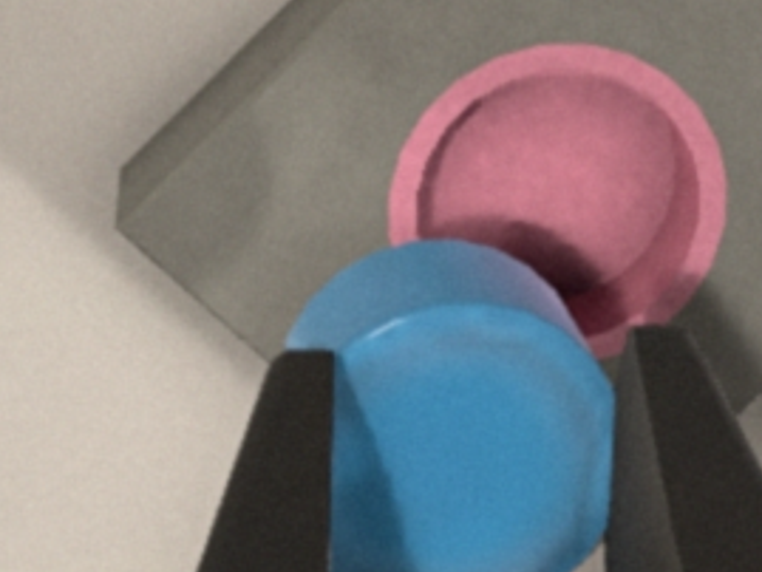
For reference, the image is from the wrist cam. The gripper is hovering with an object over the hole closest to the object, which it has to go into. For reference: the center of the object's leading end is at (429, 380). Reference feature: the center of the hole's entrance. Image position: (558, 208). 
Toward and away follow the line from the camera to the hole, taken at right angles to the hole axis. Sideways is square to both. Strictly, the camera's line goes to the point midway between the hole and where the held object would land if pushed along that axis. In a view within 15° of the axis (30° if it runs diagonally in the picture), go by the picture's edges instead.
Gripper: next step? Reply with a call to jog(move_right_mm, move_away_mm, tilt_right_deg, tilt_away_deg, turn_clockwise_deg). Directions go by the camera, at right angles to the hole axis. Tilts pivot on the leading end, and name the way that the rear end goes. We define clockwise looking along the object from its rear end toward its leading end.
jog(12.1, -0.9, -1, 0, 0)
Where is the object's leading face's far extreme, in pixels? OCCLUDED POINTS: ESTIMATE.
(484, 510)
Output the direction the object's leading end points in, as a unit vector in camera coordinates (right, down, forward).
[-0.11, -0.21, 0.97]
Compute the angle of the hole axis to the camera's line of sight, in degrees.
23.3 degrees
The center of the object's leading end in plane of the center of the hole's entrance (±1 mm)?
no
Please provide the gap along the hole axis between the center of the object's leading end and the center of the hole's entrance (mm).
15.1 mm
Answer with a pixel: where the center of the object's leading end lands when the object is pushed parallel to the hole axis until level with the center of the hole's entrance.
(402, 285)
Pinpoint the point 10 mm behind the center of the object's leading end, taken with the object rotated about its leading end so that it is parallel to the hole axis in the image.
(451, 457)
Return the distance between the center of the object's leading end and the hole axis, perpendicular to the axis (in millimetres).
12.1 mm
